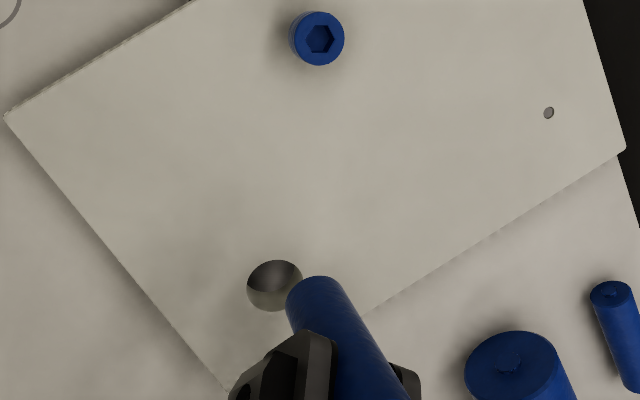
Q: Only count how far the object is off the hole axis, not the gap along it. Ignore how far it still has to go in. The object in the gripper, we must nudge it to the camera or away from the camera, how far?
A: Away from the camera, 5 mm.
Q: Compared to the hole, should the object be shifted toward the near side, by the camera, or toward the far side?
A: Toward the far side, 5 mm.
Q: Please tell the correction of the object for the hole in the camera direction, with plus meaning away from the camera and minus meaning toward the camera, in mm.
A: +5 mm
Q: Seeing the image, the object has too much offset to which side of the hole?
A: The right
